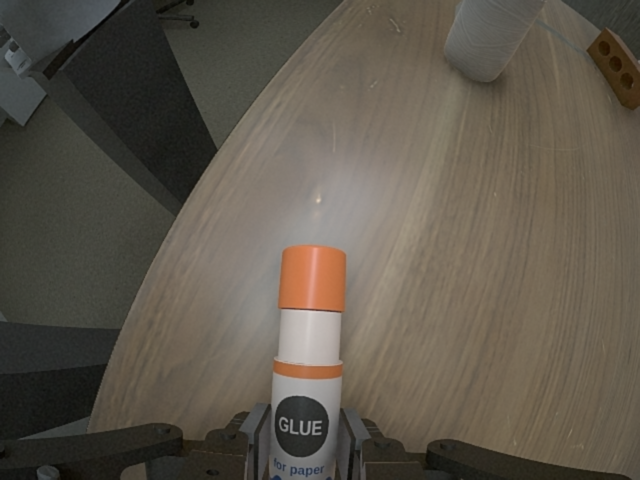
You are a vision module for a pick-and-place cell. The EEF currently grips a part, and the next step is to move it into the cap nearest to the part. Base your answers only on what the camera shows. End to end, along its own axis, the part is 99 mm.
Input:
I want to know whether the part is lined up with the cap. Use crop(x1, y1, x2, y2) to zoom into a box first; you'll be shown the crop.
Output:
crop(190, 210, 460, 480)
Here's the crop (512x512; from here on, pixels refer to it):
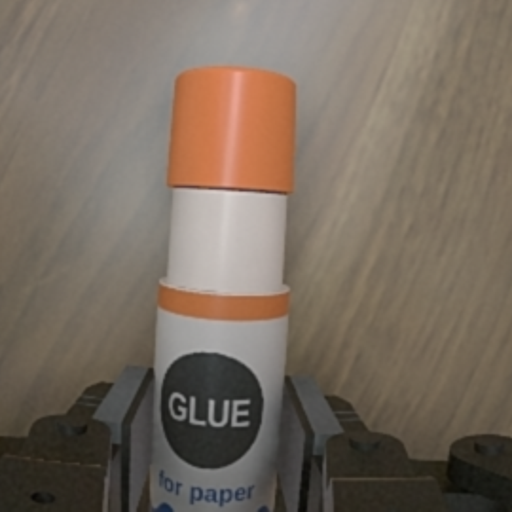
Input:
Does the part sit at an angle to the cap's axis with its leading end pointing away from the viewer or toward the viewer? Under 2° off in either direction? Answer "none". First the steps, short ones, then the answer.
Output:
Leading end at (230, 192)
50 mm back along its center line: (217, 412)
If it were straight, that would be at (218, 412)
The difference has a component of 0.2 px toward the viewer
At about 1.52 px/mm, that's 0.2 / 1.52 = 0.1 mm
Its back end leans asin(0.1 / 50) = 0° that way
Final answer: none
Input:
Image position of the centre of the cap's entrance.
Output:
(229, 190)
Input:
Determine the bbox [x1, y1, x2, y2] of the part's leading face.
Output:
[173, 188, 286, 196]
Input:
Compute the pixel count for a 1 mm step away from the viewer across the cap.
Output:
0.2
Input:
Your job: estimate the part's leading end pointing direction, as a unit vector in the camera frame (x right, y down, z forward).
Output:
[0.06, -0.96, 0.27]
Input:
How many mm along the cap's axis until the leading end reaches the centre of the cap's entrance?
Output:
0.6 mm
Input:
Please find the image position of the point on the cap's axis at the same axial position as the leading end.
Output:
(229, 192)
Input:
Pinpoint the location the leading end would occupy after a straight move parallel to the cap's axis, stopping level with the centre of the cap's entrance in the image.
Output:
(230, 190)
